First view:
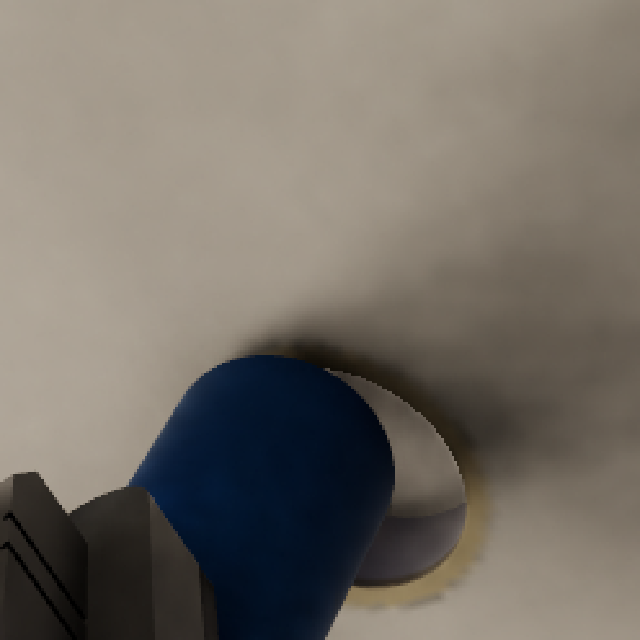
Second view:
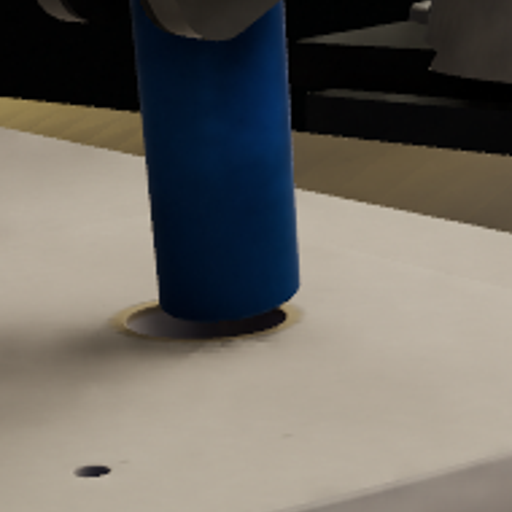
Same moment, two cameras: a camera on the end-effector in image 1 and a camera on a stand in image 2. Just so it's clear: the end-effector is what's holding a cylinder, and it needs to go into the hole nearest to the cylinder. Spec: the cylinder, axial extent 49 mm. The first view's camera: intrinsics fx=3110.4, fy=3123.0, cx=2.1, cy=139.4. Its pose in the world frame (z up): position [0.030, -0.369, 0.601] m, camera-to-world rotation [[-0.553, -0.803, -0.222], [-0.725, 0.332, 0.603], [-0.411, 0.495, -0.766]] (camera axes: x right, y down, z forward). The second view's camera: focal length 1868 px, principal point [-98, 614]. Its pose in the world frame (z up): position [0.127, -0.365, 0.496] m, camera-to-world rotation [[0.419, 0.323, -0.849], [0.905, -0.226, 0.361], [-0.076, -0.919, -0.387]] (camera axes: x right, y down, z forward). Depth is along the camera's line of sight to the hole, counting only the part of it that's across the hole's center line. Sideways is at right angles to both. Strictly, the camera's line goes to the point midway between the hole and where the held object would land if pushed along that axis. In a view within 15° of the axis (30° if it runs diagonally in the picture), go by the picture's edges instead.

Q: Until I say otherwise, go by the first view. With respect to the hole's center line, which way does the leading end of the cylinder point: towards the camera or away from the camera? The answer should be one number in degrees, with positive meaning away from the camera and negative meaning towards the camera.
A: 7
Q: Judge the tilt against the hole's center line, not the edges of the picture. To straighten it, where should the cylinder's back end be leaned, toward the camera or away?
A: It should be leaned away from the camera.
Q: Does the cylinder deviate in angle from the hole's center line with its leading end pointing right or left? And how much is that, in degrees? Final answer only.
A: 1° left
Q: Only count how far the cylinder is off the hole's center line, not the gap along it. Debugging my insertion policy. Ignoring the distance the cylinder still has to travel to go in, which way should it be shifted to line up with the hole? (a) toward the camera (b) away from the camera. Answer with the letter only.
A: b
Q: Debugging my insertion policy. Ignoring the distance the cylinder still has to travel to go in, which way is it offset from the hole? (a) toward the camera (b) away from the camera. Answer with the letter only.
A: a
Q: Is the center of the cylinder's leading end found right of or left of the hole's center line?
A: Left
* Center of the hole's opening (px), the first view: [336, 480]
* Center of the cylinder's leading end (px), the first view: [283, 455]
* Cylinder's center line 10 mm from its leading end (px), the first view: [240, 534]
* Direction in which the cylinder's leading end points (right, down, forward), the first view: [0.35, -0.42, 0.84]
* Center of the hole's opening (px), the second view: [205, 317]
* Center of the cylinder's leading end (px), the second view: [230, 299]
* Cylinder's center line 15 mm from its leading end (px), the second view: [219, 165]
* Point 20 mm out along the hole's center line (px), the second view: [202, 136]
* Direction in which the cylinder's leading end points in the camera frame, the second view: [0.16, 0.87, 0.46]
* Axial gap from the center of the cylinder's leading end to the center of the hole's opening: 3 mm
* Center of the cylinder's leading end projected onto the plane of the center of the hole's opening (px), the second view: [230, 324]
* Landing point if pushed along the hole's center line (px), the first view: [297, 431]
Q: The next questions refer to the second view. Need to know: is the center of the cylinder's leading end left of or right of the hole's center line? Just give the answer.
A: Right
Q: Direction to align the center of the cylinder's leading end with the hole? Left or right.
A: Left
